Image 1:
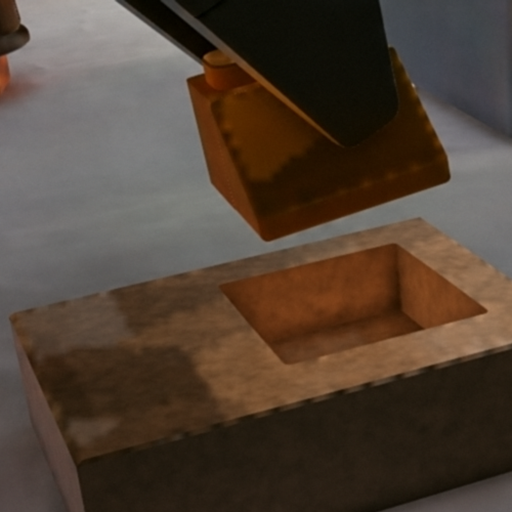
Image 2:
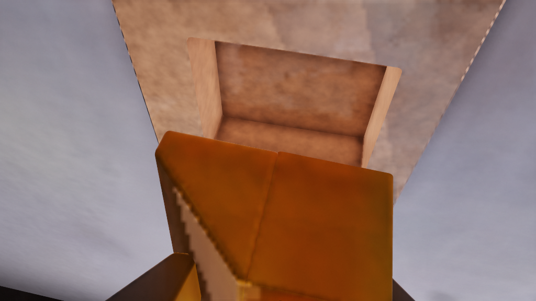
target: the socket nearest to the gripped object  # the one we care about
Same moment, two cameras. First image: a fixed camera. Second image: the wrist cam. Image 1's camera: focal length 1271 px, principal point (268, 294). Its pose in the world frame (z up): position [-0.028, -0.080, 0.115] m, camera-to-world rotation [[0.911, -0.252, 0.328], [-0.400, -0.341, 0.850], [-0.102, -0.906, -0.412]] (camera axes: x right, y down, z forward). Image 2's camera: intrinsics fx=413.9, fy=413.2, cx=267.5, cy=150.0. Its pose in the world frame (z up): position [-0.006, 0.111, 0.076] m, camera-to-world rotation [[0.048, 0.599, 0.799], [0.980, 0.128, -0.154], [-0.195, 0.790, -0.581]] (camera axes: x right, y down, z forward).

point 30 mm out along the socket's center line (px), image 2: (253, 267)
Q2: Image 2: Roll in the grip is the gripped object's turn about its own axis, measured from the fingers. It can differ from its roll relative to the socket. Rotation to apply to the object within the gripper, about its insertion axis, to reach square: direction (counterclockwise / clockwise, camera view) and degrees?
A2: counterclockwise, 3°
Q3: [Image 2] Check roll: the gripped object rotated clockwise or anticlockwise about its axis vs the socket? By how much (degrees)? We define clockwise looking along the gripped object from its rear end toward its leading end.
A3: clockwise, 2°
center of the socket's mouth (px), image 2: (286, 122)
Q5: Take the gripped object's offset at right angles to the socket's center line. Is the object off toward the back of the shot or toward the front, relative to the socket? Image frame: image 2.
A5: Toward the front
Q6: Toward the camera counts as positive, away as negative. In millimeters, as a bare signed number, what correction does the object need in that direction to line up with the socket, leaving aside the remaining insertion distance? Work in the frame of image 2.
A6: -1.9
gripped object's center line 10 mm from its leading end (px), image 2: (255, 269)
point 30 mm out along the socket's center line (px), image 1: (332, 132)
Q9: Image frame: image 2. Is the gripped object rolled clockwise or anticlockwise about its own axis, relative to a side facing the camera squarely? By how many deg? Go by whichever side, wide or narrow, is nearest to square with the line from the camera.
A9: anticlockwise, 3°
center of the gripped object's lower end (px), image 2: (268, 214)
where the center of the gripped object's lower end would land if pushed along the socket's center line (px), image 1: (335, 299)
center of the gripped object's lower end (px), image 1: (324, 182)
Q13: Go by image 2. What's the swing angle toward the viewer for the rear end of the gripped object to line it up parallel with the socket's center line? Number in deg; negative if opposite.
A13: -6
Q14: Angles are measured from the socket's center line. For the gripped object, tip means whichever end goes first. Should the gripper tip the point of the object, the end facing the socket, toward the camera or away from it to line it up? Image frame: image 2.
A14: Toward the camera
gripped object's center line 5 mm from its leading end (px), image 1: (319, 154)
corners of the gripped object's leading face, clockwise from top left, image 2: (165, 126), (395, 172), (344, 278), (183, 242)
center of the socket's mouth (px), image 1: (346, 298)
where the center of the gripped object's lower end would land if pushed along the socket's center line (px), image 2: (290, 117)
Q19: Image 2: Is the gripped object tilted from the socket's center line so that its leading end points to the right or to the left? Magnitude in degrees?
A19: right, 1°
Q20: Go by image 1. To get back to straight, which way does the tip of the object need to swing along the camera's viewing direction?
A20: Toward the camera
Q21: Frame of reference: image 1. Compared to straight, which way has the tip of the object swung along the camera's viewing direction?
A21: Away from the camera
